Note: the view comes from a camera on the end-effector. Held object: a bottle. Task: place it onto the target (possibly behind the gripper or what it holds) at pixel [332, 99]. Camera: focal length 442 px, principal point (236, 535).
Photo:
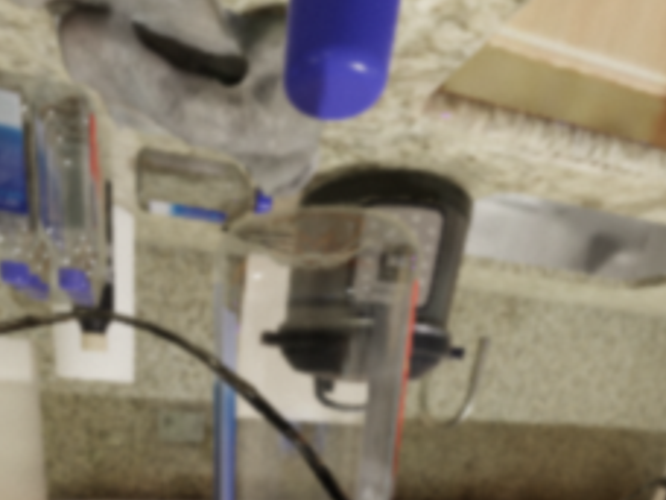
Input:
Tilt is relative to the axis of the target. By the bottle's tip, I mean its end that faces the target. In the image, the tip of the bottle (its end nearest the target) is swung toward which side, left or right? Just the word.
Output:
left
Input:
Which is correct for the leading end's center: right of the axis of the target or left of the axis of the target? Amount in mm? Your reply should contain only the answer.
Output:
1.1 mm left
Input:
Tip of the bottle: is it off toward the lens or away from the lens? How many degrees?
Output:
Away from the lens, 3°
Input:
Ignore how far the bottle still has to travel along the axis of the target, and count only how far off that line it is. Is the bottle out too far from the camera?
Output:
No
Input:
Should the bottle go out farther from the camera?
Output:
Yes
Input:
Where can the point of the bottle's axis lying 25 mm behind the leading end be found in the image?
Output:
(308, 322)
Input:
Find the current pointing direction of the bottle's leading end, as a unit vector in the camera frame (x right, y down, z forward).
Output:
[0.01, -0.96, -0.28]
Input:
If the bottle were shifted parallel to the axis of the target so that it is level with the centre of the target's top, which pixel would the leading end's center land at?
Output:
(329, 90)
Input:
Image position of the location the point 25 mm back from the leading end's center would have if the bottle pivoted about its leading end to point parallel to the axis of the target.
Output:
(302, 323)
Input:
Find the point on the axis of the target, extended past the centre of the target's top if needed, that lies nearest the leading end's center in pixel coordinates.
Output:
(315, 240)
